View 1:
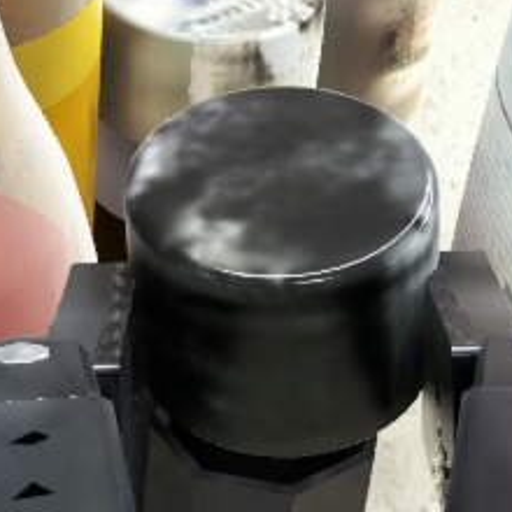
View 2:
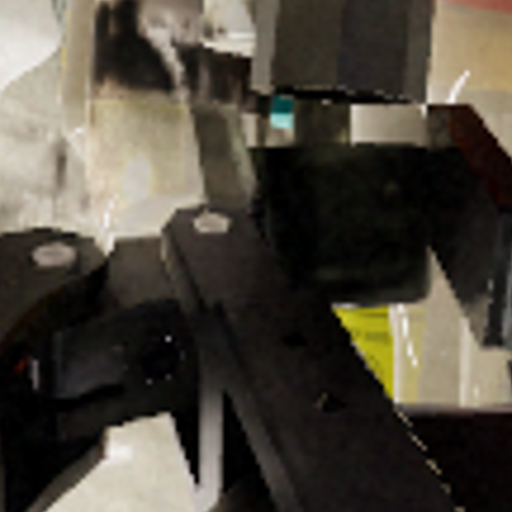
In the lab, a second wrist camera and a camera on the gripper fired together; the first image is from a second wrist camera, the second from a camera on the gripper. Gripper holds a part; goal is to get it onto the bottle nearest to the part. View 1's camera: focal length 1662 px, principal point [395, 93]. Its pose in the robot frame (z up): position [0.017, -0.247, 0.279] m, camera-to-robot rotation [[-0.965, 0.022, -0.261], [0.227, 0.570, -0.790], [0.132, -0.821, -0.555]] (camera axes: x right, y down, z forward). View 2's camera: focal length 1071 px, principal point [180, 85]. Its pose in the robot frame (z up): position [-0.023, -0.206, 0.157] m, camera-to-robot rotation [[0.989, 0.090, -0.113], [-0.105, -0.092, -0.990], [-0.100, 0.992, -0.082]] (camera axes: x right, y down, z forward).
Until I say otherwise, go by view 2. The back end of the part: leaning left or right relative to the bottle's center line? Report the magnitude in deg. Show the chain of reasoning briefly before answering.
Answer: Leading end at [322, 148]
20 mm back along its center line: [327, 273]
If it were straight, that would be at [311, 272]
The difference has a component of 15.9 px right
At about 6.28 px/mm, that's 15.9 / 6.28 = 2.5 mm
Its back end leans asin(2.5 / 20) = 7° that way, so its leading end points left
Answer: 7 degrees right
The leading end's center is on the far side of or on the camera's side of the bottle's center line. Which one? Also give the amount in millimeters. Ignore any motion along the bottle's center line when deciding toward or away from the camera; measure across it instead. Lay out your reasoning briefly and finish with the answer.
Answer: View 2: leading end at [322, 148], bottle at [336, 96]
View 1: leading end at [286, 343], bottle at [267, 402]
Let g be the gap along the axis, d the offset away from view 2's camera, and s the offset to the right in view 2
s ≈ -1.5 mm
In view 2 it looks 8.7 mm out along the axis: 1.0 g + 0.09 d = 8.7
In view 1 it looks 6.7 mm out along the axis: 0.71 g + 0.68 d - 0.2 s = 6.7
Solving: g = 8.7 mm, d = 0.4 mm
Answer: 0.4 mm to the far side
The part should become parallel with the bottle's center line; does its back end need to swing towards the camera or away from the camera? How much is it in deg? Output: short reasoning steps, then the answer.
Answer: If it were straight, the part would be seen about 88° from end-on
It's seen about 87° from end-on
Its back end leans 88 - 87 = 1° towards the camera, so its leading end points away from the camera
Answer: 1 degree away
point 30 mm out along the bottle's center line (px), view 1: [292, 197]
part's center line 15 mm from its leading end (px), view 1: [283, 243]
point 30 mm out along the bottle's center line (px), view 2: [320, 281]
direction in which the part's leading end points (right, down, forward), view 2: [-0.02, -0.99, 0.11]
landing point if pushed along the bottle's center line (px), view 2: [327, 95]
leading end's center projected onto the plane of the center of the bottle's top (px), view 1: [279, 398]
